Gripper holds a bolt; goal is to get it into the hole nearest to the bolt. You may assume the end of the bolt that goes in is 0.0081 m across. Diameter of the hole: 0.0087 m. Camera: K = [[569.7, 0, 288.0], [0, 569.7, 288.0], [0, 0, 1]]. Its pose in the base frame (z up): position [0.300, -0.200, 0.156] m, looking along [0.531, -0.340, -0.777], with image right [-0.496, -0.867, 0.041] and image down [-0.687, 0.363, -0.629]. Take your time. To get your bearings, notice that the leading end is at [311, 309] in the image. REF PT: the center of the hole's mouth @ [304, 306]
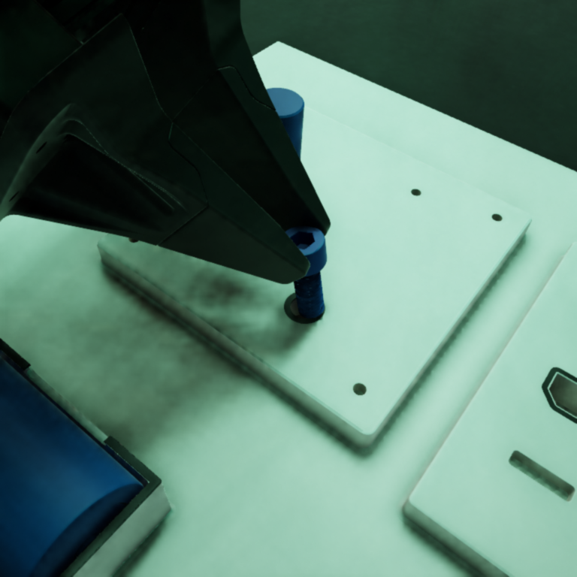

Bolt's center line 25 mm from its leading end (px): [302, 249]
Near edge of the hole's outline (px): [303, 318]
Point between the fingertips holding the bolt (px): [308, 253]
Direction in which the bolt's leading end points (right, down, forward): [0.12, 0.69, 0.72]
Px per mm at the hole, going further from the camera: 2.6
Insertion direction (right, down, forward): [-0.04, 0.63, 0.78]

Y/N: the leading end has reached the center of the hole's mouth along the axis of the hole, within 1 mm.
Yes
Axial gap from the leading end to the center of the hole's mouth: 1 mm
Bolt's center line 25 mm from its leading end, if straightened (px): [318, 253]
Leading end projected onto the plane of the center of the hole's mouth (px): [311, 310]

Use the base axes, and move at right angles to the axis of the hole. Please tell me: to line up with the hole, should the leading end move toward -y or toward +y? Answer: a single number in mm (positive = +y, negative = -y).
1

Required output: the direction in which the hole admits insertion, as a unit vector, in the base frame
[0.00, 0.00, -1.00]

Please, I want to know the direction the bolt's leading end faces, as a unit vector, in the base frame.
[-0.15, -0.10, -0.98]

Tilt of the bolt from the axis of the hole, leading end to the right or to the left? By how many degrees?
Right, 10 degrees

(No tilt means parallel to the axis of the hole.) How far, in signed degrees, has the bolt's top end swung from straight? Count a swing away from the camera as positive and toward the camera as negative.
+4°

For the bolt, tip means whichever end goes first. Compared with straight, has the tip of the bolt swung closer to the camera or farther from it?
closer

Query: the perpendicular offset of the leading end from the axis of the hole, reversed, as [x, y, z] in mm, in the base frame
[2.2, 1.1, 0.0]
